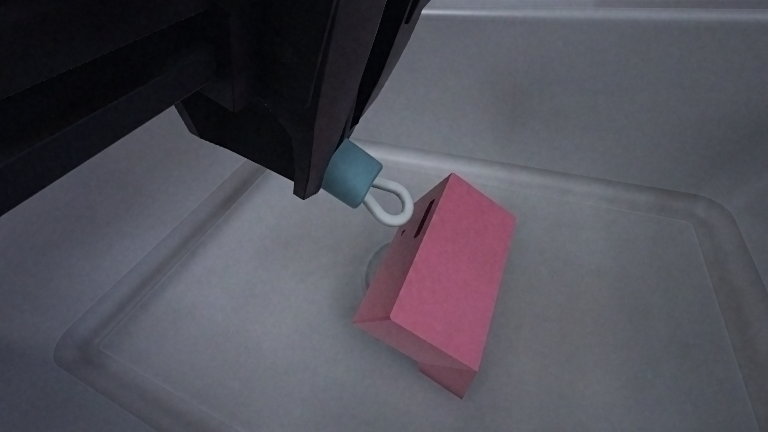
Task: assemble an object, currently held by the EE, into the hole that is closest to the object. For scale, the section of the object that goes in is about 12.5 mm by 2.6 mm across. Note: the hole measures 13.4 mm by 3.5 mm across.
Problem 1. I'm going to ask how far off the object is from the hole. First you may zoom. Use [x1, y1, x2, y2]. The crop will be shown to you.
[300, 140, 460, 300]
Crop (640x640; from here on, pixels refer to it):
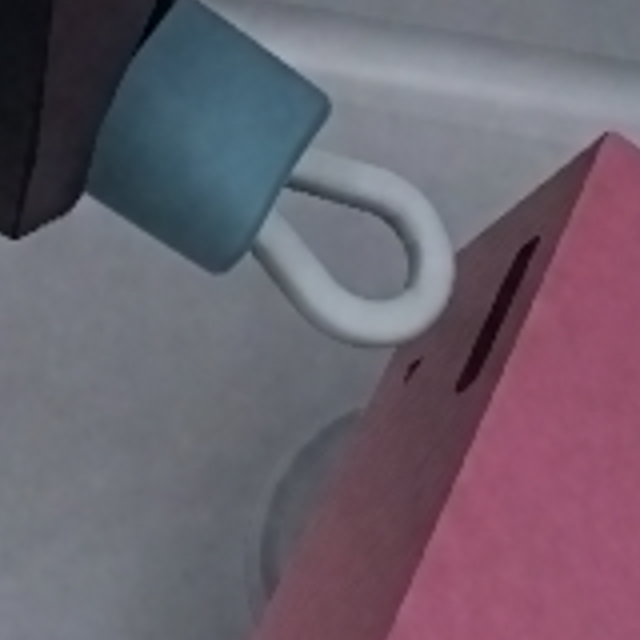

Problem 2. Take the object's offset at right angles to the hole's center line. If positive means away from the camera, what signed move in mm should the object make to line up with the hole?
+3.6 mm

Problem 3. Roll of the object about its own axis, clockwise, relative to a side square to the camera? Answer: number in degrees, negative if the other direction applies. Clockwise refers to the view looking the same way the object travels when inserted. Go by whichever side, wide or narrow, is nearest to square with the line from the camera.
-33

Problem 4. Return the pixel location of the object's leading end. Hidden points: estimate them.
(443,307)

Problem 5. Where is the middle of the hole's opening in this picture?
(497,312)

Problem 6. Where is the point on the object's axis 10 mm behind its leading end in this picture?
(315,220)

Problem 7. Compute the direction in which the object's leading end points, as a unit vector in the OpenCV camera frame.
[0.82, 0.55, 0.17]

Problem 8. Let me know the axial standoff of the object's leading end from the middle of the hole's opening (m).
0.0042

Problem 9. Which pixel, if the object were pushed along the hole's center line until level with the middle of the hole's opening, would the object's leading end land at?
(495,342)

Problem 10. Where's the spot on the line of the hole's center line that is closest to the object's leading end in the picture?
(448,278)

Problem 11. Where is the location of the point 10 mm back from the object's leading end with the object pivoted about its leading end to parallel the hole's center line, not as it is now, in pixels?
(315,220)

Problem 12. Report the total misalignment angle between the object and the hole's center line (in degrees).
1
